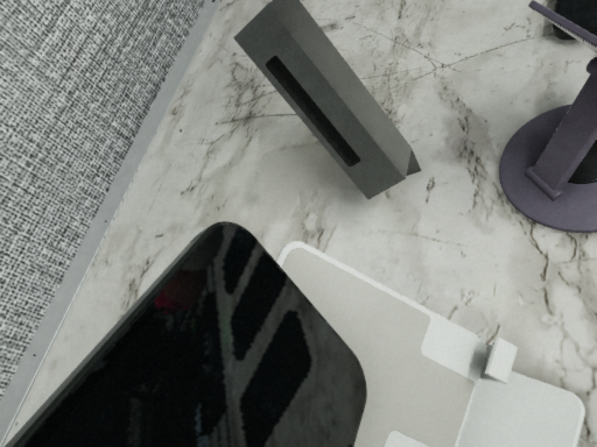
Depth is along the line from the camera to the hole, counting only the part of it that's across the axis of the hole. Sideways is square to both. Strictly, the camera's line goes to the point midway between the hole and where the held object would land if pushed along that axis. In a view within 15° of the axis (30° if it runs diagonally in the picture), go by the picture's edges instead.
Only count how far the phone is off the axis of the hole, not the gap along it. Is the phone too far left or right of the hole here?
right
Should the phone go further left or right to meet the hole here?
left
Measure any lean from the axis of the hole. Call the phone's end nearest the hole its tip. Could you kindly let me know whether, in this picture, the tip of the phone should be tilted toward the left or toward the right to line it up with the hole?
The tip should be tilted toward the left.
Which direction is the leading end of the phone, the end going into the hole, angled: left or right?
right
